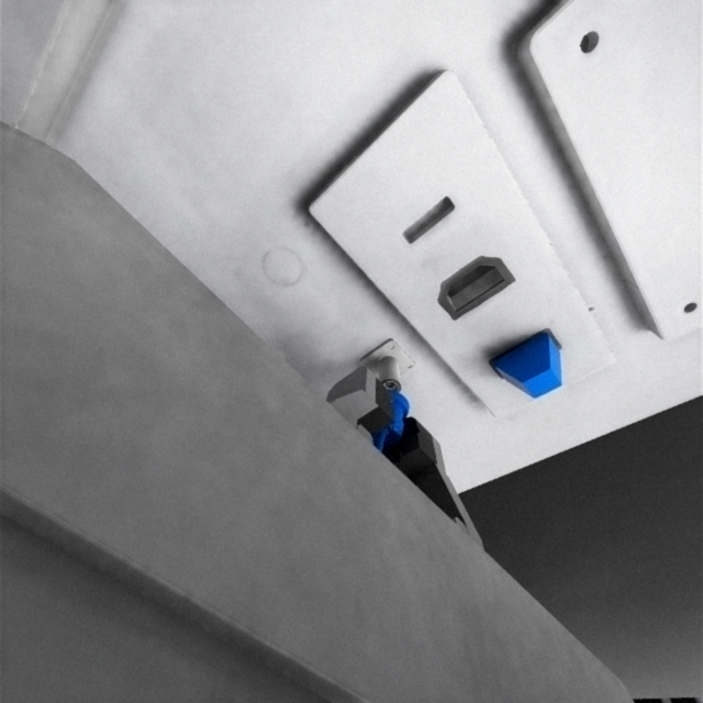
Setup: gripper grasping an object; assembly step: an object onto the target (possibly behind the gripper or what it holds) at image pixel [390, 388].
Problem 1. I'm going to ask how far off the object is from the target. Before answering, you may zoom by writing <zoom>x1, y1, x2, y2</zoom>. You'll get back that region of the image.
<zoom>330, 360, 450, 480</zoom>
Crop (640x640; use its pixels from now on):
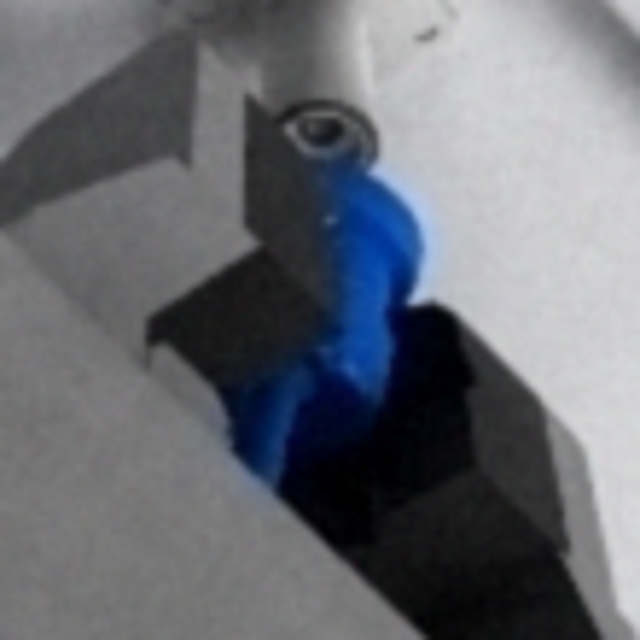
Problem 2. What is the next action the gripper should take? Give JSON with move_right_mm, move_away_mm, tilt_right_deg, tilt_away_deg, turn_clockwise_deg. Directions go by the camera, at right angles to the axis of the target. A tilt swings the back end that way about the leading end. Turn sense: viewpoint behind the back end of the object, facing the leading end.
{"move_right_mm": 0.4, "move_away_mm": -1.5, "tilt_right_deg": 15, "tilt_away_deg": -2, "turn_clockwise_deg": 0}
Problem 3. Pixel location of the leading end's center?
[321, 227]
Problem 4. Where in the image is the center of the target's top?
[321, 150]
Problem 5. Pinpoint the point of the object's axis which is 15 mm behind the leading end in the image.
[271, 398]
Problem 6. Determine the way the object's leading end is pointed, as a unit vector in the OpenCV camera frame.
[0.30, -0.61, 0.74]
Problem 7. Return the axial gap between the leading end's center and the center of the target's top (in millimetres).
6.3 mm
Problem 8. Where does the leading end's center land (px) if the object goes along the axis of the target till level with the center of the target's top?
[316, 165]
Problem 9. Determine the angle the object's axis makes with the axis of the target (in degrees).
15°
